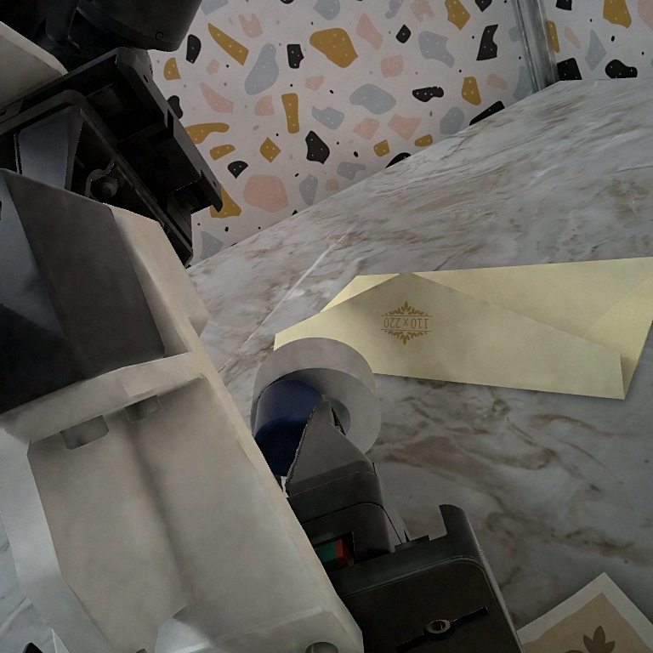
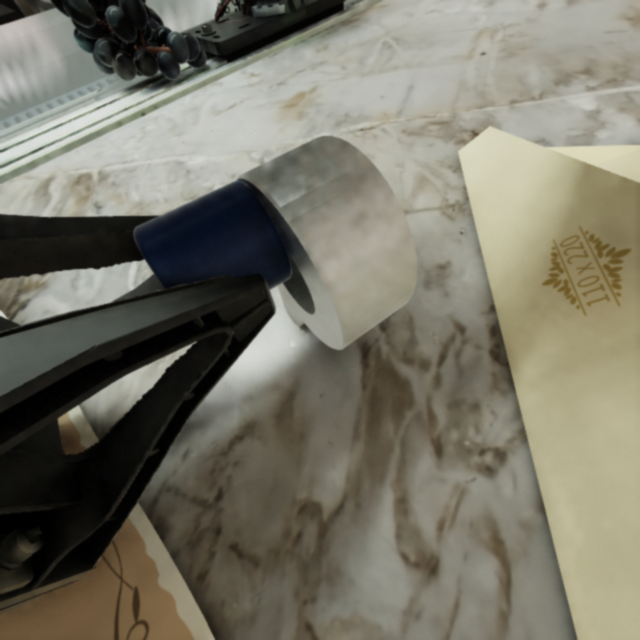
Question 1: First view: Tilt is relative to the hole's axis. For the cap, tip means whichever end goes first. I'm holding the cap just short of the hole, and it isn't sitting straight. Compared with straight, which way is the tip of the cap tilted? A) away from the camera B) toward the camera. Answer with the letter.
A
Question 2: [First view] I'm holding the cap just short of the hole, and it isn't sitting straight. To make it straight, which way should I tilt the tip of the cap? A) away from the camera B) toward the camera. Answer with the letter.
B
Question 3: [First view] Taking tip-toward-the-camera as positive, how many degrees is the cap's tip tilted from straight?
-2 degrees
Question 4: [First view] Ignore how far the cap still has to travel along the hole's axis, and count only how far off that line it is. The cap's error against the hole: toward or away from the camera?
Toward
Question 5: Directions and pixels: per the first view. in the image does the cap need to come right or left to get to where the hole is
right
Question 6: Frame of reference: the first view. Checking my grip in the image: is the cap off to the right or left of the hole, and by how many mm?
Left, 9.6 mm
